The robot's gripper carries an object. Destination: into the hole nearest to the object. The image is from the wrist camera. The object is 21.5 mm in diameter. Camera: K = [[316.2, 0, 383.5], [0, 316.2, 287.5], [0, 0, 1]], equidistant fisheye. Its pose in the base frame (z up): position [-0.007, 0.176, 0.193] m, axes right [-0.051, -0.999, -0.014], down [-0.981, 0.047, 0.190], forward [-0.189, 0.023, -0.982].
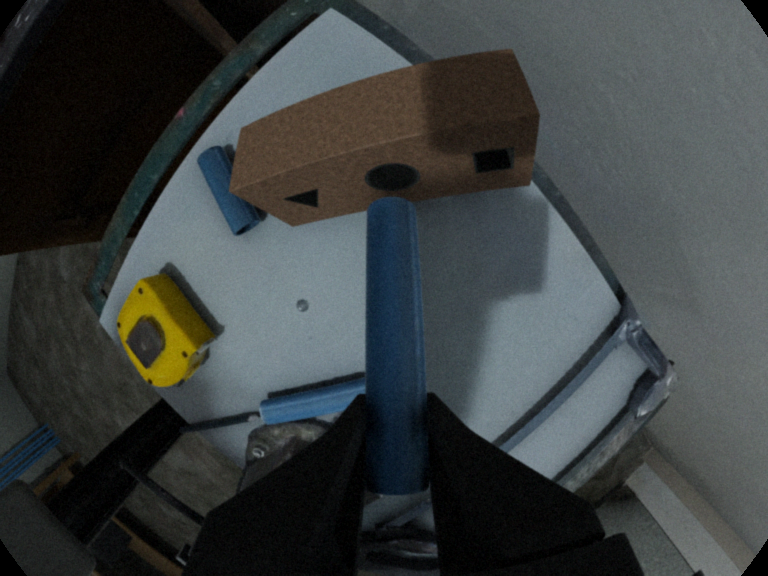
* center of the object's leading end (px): (391, 211)
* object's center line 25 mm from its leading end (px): (392, 261)
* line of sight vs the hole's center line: 60°
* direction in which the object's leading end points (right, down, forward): [-0.01, -0.92, 0.38]
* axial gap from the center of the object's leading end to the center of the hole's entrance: 16.7 mm
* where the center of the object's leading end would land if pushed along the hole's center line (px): (389, 179)
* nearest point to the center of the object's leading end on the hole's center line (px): (394, 210)

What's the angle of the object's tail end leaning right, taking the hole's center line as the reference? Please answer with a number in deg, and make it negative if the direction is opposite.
-1

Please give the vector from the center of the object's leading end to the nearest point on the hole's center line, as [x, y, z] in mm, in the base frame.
[0.3, -1.3, 0.7]

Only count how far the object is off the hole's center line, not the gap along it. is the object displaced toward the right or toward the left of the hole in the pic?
toward the left

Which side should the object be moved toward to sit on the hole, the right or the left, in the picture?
right

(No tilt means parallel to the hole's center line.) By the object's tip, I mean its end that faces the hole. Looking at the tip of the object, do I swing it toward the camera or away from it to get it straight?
Toward

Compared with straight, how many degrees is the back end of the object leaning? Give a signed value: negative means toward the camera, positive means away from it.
-12°

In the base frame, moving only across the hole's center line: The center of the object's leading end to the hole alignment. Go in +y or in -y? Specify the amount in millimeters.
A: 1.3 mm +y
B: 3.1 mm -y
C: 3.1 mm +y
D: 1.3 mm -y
D

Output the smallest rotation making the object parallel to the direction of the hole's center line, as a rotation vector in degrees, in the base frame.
[0, -12, 1]

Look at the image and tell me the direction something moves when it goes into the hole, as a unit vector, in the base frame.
[0.93, 0.00, -0.37]

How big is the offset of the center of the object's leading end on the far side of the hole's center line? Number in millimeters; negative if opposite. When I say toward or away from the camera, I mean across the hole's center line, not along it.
0.7
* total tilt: 12°
